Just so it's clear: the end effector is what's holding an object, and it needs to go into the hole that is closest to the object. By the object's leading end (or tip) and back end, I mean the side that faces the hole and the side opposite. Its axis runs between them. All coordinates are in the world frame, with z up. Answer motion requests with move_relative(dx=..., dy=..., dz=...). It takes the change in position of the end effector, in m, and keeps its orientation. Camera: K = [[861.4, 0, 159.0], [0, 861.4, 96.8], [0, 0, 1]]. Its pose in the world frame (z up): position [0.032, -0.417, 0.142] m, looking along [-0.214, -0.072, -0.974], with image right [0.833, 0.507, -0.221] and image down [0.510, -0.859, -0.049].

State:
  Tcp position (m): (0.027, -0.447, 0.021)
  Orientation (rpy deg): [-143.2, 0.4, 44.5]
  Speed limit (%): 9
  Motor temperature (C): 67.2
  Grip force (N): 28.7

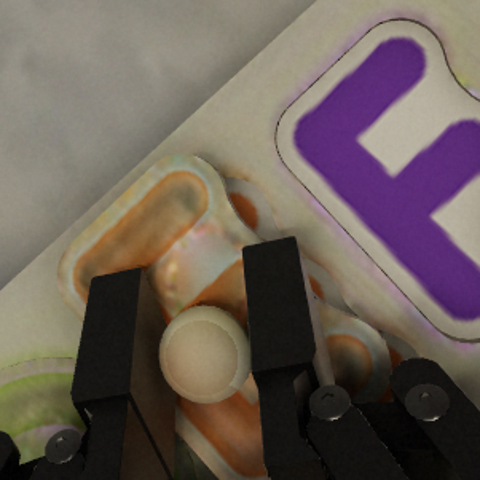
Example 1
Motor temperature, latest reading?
67.2 C

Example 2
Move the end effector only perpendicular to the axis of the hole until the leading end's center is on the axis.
move_relative(dx=0.007, dy=-0.001, dz=0.000)
